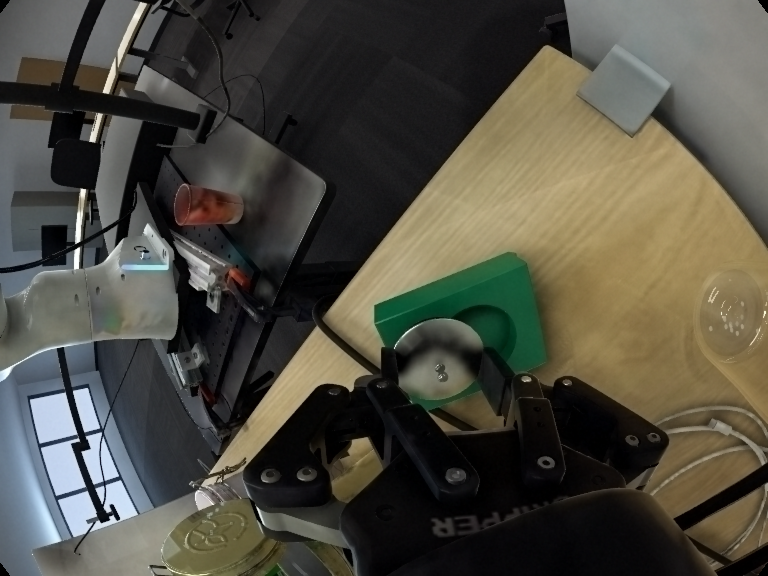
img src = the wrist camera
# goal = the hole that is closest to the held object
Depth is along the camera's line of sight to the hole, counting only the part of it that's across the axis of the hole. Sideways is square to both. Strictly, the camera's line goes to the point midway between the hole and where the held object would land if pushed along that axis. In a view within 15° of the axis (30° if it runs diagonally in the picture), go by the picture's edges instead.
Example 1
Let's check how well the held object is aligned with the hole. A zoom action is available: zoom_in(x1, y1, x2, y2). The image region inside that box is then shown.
zoom_in(250, 220, 550, 520)
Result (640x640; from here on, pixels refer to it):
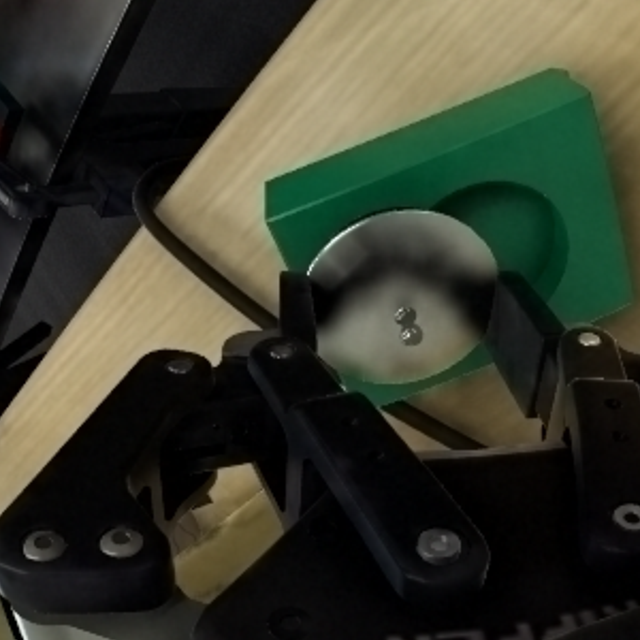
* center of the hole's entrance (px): (486, 264)
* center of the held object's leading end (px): (396, 287)
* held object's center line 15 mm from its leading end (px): (406, 319)
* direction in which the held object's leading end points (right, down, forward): [-0.02, -0.32, 0.95]
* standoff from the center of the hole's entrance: 24.5 mm
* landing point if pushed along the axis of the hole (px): (382, 244)

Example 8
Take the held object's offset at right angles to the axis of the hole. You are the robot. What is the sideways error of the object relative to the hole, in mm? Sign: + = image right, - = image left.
-25.2 mm

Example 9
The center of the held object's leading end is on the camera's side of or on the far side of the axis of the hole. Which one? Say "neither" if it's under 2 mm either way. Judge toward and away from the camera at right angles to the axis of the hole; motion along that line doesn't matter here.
camera's side

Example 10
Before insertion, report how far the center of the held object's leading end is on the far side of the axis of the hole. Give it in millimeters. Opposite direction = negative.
-21.9

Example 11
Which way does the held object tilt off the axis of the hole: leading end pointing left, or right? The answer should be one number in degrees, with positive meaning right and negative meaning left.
1
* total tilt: 1°
